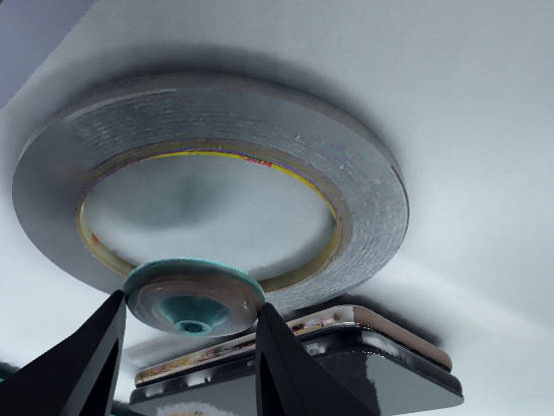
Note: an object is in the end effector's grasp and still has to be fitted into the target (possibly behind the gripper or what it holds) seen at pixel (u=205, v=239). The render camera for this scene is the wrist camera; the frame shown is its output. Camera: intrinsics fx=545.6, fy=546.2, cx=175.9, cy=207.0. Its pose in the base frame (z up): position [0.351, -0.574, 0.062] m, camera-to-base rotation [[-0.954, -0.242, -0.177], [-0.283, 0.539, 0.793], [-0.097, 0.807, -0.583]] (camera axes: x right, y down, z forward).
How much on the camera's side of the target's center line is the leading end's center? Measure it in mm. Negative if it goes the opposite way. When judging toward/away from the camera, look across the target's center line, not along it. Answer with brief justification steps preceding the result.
Leading end at (194, 287), target at (205, 239)
Gap along the axis ≈ 12.7 mm
Pushed straight in, it lands at (197, 252)
Its miss has a component of 14.1 px farther from the camera
Scale that way ≈ 1.67 px/mm
Offset = 14.1 / 1.67 = 8.4 mm
Answer: -8.4

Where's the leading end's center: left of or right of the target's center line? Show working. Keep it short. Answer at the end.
Leading end at (194, 287), target at (205, 239)
Gap along the axis ≈ 12.7 mm
Pushed straight in, it lands at (197, 252)
Its miss has a component of 7.6 px left
Scale that way ≈ 3.15 px/mm
Offset = 7.6 / 3.15 = 2.4 mm
Answer: left

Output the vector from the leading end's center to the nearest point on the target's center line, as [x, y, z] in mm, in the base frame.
[0.0, -8.8, 0.0]

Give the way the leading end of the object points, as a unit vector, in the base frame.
[0.00, -0.01, -1.00]

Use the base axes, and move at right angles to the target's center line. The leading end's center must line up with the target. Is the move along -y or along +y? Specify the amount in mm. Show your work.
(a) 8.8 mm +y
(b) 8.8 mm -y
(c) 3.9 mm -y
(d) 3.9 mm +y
Move right ≈ 2.4 mm, along [-0.96, -0.28, 0.00]
Move farther from the camera ≈ -8.5 mm, along [-0.28, 0.96, 0.00]
y: 2.4 × -0.28 + -8.5 × 0.96 = -8.8 mm
Answer: b
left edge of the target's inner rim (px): (80, 228)
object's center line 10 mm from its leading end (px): (191, 317)
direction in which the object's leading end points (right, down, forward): [0.10, -0.81, 0.58]
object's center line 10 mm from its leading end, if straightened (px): (191, 317)
